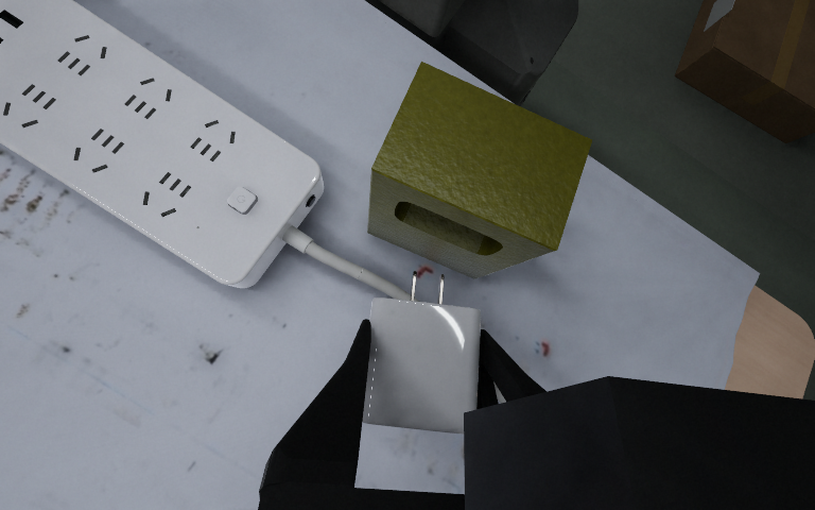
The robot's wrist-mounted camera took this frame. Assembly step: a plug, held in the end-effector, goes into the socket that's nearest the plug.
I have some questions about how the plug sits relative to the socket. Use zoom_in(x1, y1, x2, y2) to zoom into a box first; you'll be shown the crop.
zoom_in(280, 150, 580, 450)
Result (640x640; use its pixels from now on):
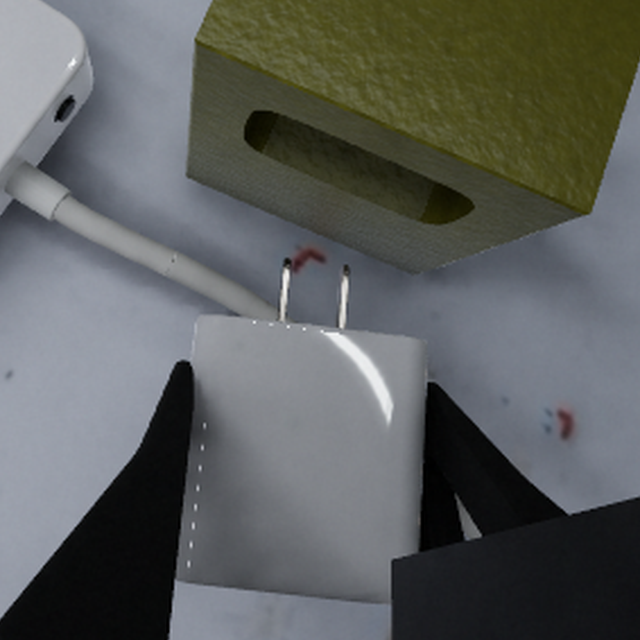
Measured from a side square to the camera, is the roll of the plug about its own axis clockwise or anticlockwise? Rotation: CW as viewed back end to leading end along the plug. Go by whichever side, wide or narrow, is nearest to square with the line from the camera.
Clockwise
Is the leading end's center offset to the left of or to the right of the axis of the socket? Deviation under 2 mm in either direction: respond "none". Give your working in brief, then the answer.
Leading end at (316,262), socket at (353,172)
Gap along the axis ≈ 21.2 mm
Pushed straight in, it lands at (350,176)
Its miss has a component of 1.1 px to the left
Scale that way ≈ 4.51 px/mm
Offset = 1.1 / 4.51 = 0.2 mm
So: none
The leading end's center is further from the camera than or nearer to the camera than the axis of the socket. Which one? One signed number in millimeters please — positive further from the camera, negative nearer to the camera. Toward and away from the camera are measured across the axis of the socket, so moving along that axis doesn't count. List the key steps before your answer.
Leading end at (316,262), socket at (353,172)
Gap along the axis ≈ 21.2 mm
Pushed straight in, it lands at (350,176)
Its miss has a component of 5.4 px further from the camera
Scale that way ≈ 1.4 px/mm
Offset = 5.4 / 1.4 = 3.9 mm
So: 3.9
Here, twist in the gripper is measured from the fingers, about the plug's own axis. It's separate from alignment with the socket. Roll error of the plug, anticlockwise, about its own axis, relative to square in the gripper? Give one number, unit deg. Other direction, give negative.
8
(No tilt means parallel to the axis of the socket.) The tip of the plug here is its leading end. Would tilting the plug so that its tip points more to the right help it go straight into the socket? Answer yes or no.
yes
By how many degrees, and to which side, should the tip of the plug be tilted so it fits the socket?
16° to the right
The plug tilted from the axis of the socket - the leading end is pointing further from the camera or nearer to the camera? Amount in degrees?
4 deg further
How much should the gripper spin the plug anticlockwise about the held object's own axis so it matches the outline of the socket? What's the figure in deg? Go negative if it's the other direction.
-6
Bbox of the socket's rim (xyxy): [243, 111, 472, 225]
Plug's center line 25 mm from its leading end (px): (305,378)
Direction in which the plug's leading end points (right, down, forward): [0.11, -0.95, 0.29]
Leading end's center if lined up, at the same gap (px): (318,259)
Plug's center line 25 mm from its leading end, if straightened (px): (273,370)
